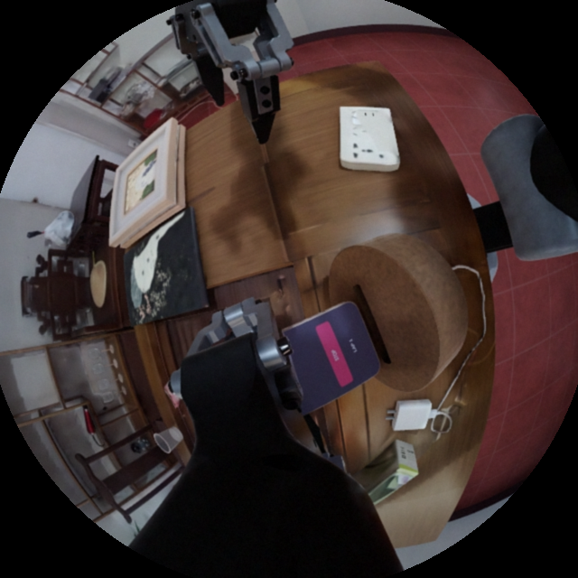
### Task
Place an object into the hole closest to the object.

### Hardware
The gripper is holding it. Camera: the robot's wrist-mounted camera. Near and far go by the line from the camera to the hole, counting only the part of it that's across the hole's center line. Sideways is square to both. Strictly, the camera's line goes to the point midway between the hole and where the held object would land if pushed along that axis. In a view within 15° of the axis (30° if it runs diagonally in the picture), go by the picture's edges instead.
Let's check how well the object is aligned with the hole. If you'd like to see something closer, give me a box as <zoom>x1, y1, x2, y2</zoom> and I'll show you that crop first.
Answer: <zoom>260, 250, 420, 410</zoom>
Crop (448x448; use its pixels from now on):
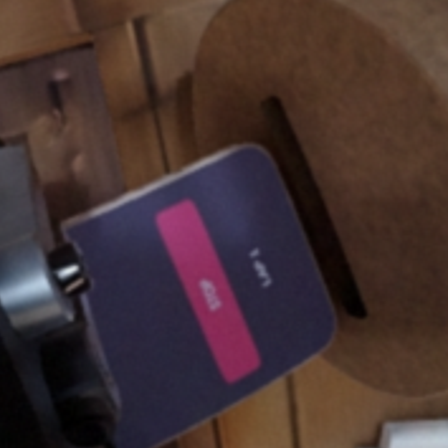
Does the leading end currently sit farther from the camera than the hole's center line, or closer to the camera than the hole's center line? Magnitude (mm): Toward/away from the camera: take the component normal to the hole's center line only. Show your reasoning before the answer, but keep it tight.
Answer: Leading end at (303, 237), hole at (316, 211)
Gap along the axis ≈ 3.1 mm
Pushed straight in, it lands at (310, 233)
Its miss has a component of 16.4 px farther from the camera
Scale that way ≈ 1.59 px/mm
Offset = 16.4 / 1.59 = 10.3 mm
Answer: 10.3 mm farther
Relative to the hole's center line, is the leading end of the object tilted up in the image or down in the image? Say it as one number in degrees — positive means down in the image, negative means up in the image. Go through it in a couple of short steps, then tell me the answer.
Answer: Leading end at (303, 237)
50 mm back along its center line: (171, 309)
If it were straight, that would be at (175, 312)
The difference has a component of 3.9 px up in the image
At about 3.27 px/mm, that's 3.9 / 3.27 = 1.2 mm
Its tail end leans asin(1.2 / 50) = 1° that way, so its leading end points down in the image
Answer: 1
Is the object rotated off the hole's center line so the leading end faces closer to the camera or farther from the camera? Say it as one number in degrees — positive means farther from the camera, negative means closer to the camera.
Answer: -3
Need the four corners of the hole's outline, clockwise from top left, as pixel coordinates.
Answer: (258, 102), (276, 93), (369, 319), (347, 316)
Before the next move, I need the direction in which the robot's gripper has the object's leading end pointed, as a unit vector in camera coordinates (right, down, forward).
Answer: [0.90, -0.37, 0.21]
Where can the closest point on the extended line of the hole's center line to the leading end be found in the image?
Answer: (309, 216)
